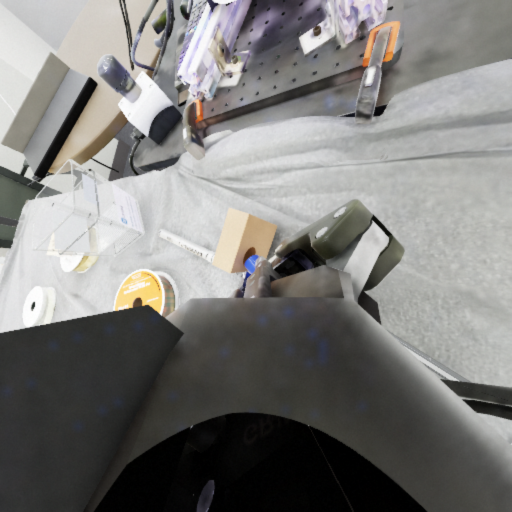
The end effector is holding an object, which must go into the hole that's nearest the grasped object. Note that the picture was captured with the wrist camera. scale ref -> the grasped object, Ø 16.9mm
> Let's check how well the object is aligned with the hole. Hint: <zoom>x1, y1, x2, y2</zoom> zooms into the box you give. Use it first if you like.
<zoom>200, 210, 300, 310</zoom>
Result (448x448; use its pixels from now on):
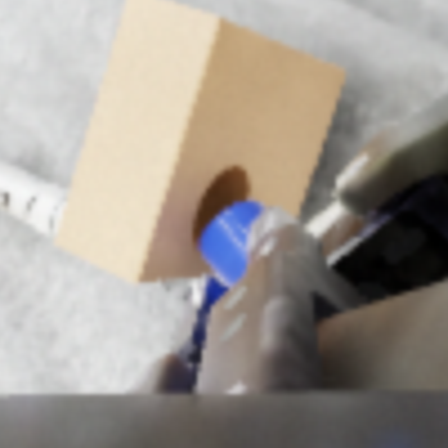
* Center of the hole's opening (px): (222, 211)
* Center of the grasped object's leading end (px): (232, 229)
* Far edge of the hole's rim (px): (241, 220)
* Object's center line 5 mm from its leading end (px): (245, 245)
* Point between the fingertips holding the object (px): (271, 285)
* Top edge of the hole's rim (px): (241, 167)
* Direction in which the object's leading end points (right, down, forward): [-0.56, -0.66, 0.50]
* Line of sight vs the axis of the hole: 62 deg
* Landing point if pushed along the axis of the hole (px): (211, 220)
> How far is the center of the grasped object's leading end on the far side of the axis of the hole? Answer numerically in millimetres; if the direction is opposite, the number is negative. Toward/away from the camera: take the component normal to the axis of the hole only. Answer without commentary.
-2.7
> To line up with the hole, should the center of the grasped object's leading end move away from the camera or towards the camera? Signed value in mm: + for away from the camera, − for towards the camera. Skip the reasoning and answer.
+2.7
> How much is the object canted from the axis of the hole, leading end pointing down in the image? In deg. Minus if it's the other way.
-23
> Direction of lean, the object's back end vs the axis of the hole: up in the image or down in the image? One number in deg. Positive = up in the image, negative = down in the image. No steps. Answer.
-23
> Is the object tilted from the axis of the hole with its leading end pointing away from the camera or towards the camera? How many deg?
5 deg away
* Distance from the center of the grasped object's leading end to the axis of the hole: 3.8 mm
